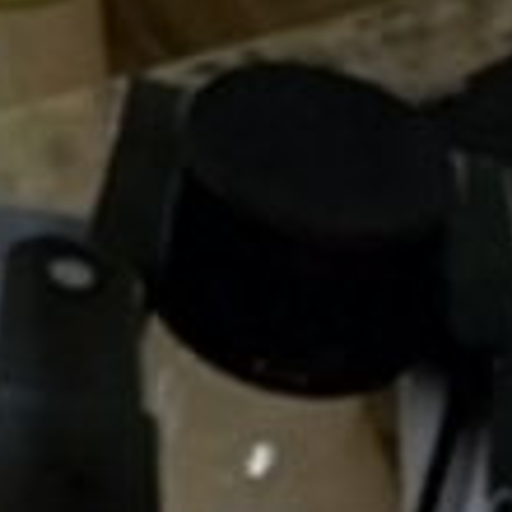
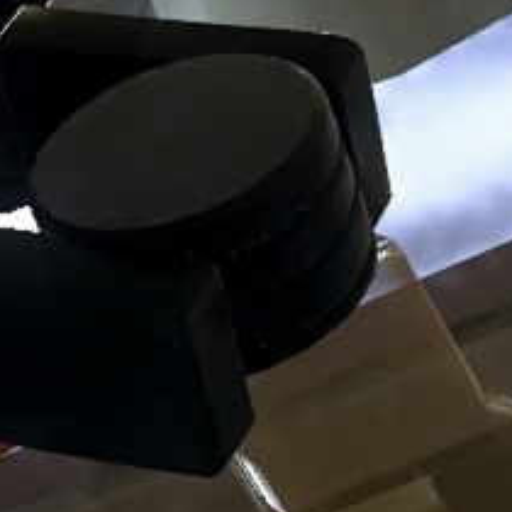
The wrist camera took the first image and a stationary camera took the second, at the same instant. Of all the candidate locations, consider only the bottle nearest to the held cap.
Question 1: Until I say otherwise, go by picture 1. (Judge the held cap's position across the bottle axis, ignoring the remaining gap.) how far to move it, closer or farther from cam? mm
farther, 3.5 mm
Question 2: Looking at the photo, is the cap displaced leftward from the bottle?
No
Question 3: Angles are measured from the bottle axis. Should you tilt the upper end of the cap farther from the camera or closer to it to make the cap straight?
closer
